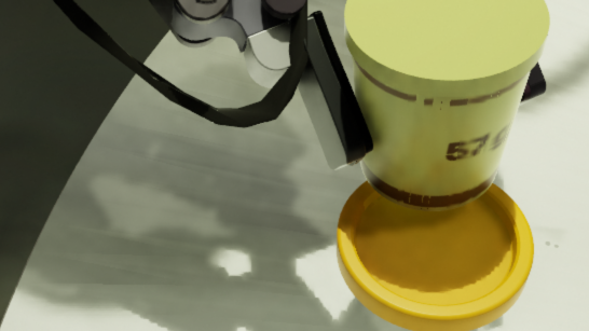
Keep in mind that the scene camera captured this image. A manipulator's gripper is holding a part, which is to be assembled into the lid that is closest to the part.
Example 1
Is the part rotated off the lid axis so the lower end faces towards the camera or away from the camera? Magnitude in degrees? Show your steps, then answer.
If it were straight, the part would be seen about 42° from end-on
It's seen about 43° from end-on
Its upper end leans 43 - 42 = 1° away from the camera, so its lower end points towards the camera
Final answer: Towards, 1 degree
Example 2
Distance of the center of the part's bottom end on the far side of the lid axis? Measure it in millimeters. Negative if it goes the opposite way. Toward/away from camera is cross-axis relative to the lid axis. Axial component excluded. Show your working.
Lower end at (427, 162), lid at (434, 234)
Gap along the axis ≈ 0.8 mm
Pushed straight in, it lands at (427, 164)
Its miss has a component of 68.1 px away from the camera
Scale that way ≈ 2.87 px/mm
Offset = 68.1 / 2.87 = 23.7 mm
Final answer: +23.7
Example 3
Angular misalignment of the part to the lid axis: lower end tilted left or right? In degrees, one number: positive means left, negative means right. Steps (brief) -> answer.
Lower end at (427, 162)
50 mm back along its center line: (445, 15)
If it were straight, that would be at (451, 18)
The difference has a component of 6.5 px left
At about 4.42 px/mm, that's 6.5 / 4.42 = 1.5 mm
Its upper end leans asin(1.5 / 50) = 2° that way, so its lower end points right
Final answer: -2
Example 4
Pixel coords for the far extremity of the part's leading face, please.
(436, 115)
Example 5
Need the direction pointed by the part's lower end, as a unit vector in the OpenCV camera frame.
[0.07, 0.65, 0.76]
